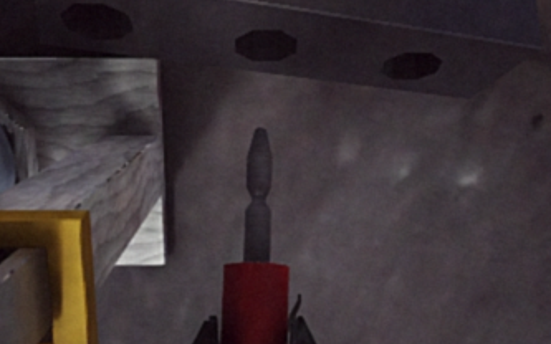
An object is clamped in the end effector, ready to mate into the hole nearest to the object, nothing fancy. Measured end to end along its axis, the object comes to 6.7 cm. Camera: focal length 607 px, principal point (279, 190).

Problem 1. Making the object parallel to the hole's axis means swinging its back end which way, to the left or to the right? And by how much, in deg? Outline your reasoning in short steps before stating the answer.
Leading end at (260, 128)
30 mm back along its center line: (256, 256)
If it were straight, that would be at (261, 256)
The difference has a component of 4.3 px to the left
At about 4.54 px/mm, that's 4.3 / 4.54 = 0.9 mm
Its back end leans asin(0.9 / 30) = 2° that way, so its leading end points to the right
=> right, 2°
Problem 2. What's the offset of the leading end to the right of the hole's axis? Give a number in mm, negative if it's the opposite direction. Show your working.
Leading end at (260, 128), hole at (266, 46)
Gap along the axis ≈ 22.2 mm
Pushed straight in, it lands at (260, 44)
Its miss has a component of 5.6 px to the left
Scale that way ≈ 4.09 px/mm
Offset = 5.6 / 4.09 = 1.4 mm
=> -1.4
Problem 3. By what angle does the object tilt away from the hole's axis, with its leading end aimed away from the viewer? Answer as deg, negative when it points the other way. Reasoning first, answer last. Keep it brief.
Leading end at (260, 128)
30 mm back along its center line: (256, 256)
If it were straight, that would be at (261, 256)
The difference has a component of 0.4 px away from the viewer
At about 0.77 px/mm, that's 0.4 / 0.77 = 0.5 mm
Its back end leans asin(0.5 / 30) = 1° that way, so its leading end points toward the viewer
=> -1
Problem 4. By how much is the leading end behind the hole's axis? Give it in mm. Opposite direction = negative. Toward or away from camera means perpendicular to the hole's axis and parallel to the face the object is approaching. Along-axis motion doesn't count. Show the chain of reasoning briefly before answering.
Leading end at (260, 128), hole at (266, 46)
Gap along the axis ≈ 22.2 mm
Pushed straight in, it lands at (260, 44)
Its miss has a component of 2.3 px toward the viewer
Scale that way ≈ 2.06 px/mm
Offset = 2.3 / 2.06 = 1.1 mm
=> -1.1
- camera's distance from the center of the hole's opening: 15.3 cm
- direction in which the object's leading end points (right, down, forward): [0.02, -0.97, 0.26]
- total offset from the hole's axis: 1.8 mm
